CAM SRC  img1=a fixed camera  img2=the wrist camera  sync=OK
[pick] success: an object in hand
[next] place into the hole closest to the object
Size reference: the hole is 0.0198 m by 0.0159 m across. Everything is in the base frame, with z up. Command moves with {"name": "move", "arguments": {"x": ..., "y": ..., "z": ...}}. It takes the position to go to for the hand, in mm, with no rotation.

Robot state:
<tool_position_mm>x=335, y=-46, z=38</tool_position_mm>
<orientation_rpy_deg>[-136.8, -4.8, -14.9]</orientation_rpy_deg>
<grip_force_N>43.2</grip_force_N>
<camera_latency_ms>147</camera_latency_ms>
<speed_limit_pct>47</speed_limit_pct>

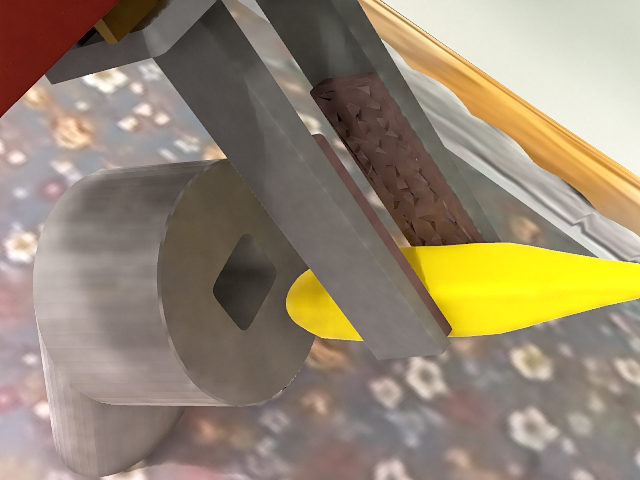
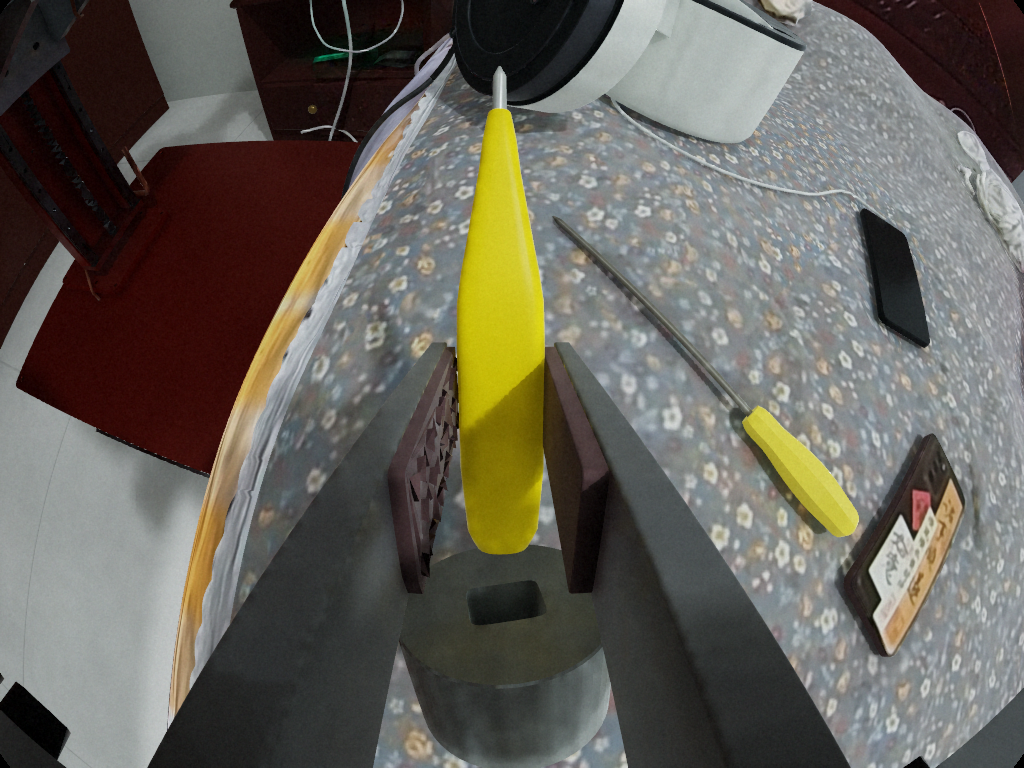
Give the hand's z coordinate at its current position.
38 mm
